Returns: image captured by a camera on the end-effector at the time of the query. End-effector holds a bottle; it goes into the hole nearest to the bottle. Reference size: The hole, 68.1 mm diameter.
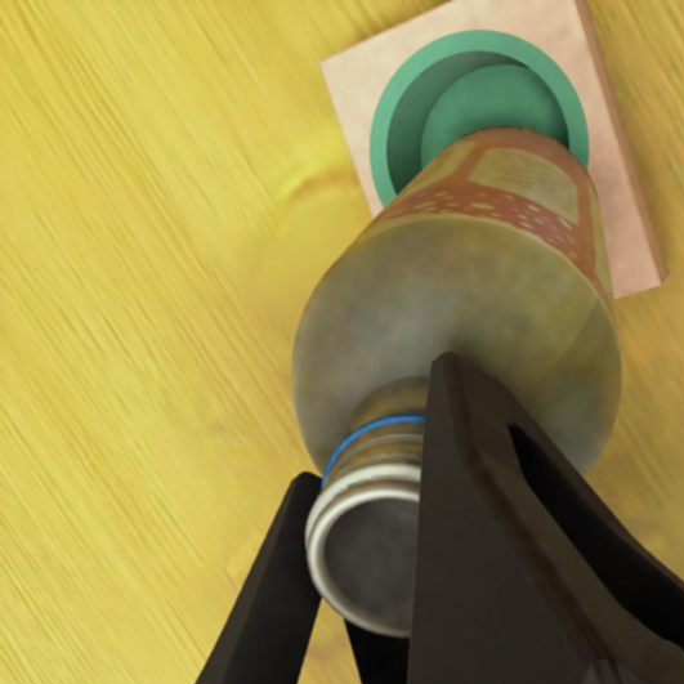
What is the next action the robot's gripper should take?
Tilt the bottle's rear end 11° toward the top of the picture and 11° further from the camera, pivoting on its leading end. Move the bottle 24.3 mm toward the top of the picture and 14.5 mm further from the camera. Then guide it straight in.
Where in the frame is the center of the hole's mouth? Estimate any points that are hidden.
[475, 152]
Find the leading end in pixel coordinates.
[506, 222]
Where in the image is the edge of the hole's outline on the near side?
[569, 150]
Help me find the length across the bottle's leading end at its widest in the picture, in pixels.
189 px
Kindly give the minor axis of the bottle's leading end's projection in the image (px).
184 px
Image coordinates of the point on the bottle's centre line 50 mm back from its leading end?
[493, 262]
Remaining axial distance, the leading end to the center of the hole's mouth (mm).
10.9 mm
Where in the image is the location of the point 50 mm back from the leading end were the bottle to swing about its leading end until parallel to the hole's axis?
[460, 229]
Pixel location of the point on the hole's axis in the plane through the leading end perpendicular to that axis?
[465, 150]
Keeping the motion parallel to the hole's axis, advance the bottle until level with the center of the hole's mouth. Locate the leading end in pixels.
[514, 221]
